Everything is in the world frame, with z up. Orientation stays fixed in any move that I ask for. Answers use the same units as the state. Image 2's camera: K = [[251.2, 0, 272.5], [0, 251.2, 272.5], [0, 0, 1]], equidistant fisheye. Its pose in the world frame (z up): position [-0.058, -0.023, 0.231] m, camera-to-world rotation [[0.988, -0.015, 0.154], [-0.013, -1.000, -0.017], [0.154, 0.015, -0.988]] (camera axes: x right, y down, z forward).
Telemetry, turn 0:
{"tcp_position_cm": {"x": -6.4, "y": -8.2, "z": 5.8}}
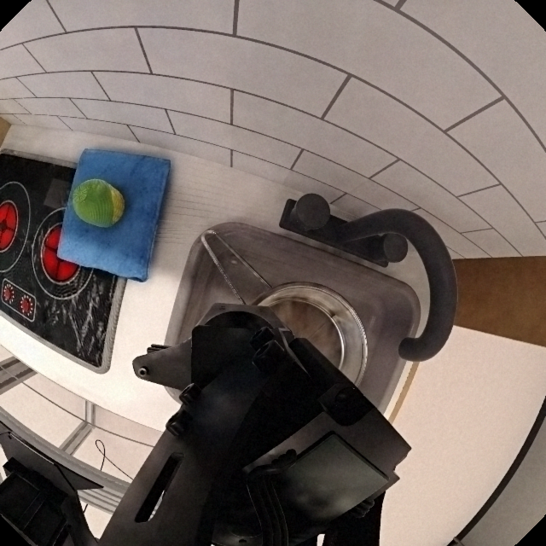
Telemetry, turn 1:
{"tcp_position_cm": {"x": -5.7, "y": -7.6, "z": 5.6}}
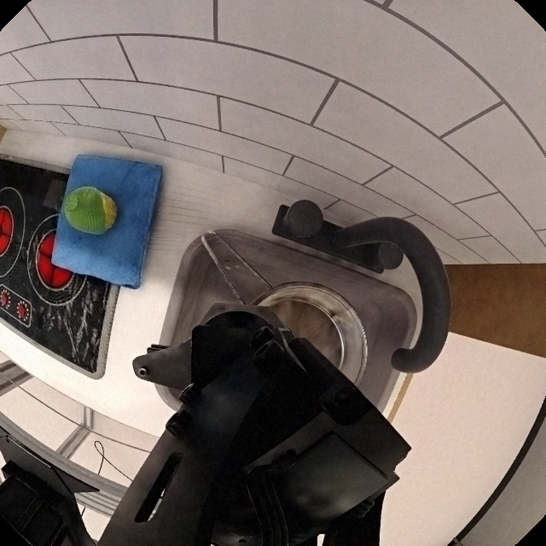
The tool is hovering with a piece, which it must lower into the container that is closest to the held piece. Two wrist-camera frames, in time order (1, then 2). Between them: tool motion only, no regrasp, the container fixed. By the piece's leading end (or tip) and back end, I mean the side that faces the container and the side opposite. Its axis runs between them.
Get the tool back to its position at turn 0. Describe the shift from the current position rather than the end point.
{"x": -0.7, "y": -0.6, "z": 0.2}
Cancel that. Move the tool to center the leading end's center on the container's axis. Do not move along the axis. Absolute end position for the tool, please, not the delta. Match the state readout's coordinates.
{"x": -4.6, "y": -9.2, "z": 5.6}
